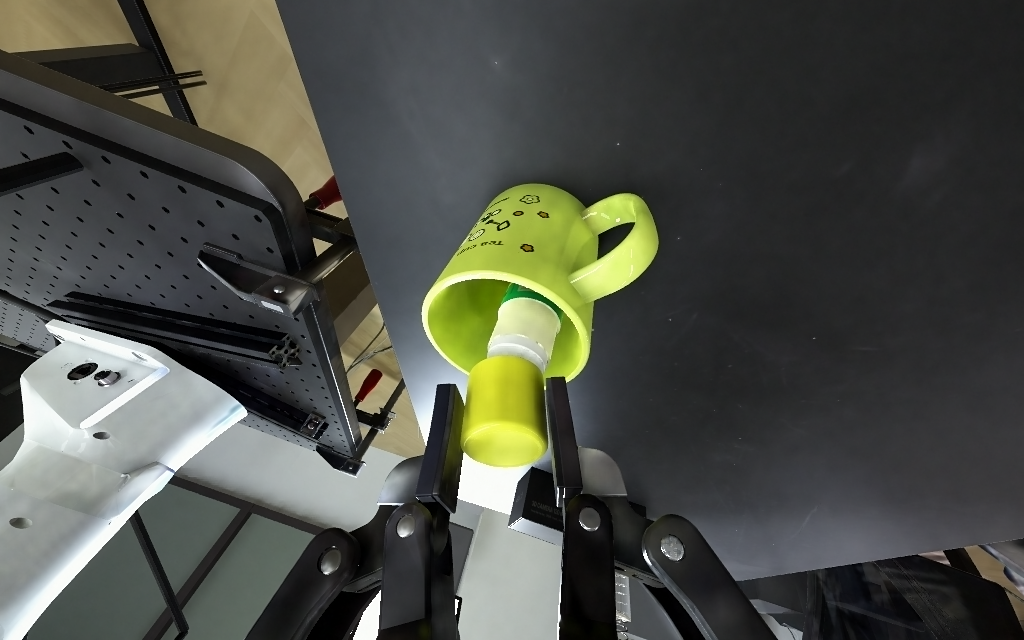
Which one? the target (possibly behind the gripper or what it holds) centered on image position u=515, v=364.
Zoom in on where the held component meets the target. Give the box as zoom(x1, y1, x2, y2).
zoom(460, 320, 630, 490)
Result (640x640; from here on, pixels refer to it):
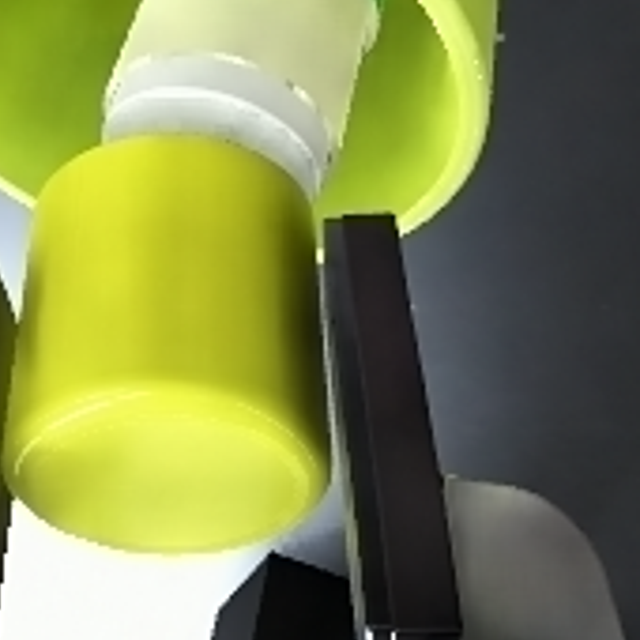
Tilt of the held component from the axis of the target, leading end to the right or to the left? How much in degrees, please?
Left, 13°
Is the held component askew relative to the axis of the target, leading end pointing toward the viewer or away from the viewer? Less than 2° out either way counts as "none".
Away
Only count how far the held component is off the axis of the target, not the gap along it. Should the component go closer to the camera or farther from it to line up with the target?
Closer
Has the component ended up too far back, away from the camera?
Yes
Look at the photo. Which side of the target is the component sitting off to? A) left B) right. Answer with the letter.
A
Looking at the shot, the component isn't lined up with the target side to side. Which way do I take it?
Right
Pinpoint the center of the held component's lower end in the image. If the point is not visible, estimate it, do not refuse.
(173, 227)
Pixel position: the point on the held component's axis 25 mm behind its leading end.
(167, 442)
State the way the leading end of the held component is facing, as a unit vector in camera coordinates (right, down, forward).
[0.01, -0.65, 0.76]
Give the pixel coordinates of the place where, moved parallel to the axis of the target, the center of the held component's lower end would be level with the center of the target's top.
(185, 190)
